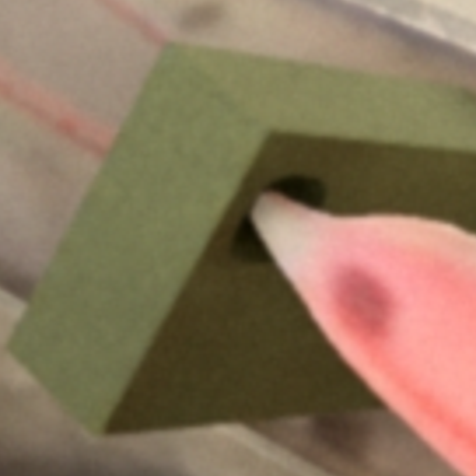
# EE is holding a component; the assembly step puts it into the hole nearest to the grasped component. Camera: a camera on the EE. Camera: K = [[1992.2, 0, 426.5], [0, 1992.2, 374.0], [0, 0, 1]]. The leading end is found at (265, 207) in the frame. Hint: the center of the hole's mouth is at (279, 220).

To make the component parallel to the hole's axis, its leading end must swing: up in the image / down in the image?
Up

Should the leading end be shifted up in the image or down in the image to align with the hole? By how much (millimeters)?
Down, 0.1 mm

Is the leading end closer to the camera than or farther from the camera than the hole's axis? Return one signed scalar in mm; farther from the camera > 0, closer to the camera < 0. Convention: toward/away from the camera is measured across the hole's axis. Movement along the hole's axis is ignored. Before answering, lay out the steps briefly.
Leading end at (265, 207), hole at (279, 220)
Gap along the axis ≈ 1.2 mm
Pushed straight in, it lands at (259, 201)
Its miss has a component of 27.3 px closer to the camera
Scale that way ≈ 4.16 px/mm
Offset = 27.3 / 4.16 = 6.6 mm
=> -6.6

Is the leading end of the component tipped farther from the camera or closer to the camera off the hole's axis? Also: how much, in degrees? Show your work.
If it were straight, the component would be seen about 59° from end-on
It's seen about 51° from end-on
Its tail end leans 59 - 51 = 8° closer to the camera, so its leading end points farther from the camera
=> Farther, 8°
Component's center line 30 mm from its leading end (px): (431, 333)
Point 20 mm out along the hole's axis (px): (388, 316)
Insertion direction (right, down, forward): [-0.68, -0.61, 0.41]
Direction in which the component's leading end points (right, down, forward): [-0.67, -0.52, 0.54]
